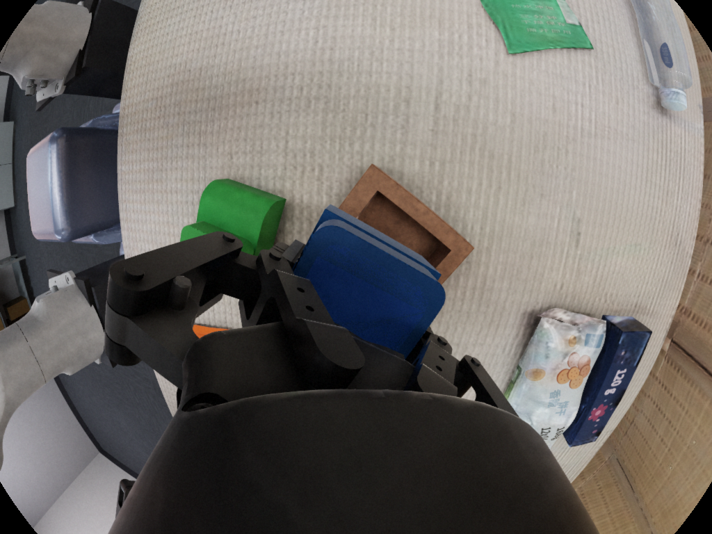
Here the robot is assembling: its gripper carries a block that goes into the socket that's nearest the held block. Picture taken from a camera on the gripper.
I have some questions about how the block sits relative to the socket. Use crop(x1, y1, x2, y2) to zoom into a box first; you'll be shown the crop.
crop(230, 130, 510, 410)
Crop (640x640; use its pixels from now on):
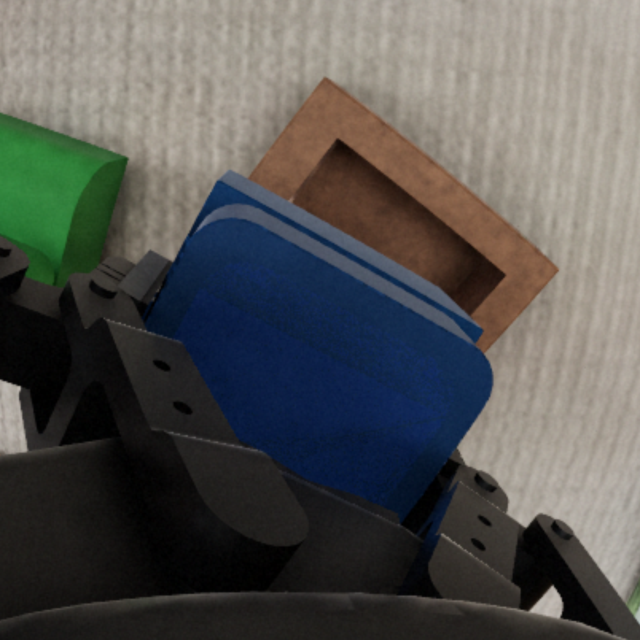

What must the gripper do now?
Swing the block's back end 9.4° left and 5.2° farther from the camera, pivoting on its leading end. Turn it 7.5° clockwise, as seen from its back end. Move the block 16.5 mm right and 9.6 mm closer to the camera. Then push it straight in.
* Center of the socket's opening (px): [356, 288]
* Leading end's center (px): [277, 333]
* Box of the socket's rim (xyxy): [211, 137, 506, 423]
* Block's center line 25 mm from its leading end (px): [279, 367]
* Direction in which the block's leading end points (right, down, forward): [-0.03, -0.27, 0.96]
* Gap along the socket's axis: 32.0 mm
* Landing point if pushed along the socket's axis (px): [295, 298]
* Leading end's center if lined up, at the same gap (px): [349, 322]
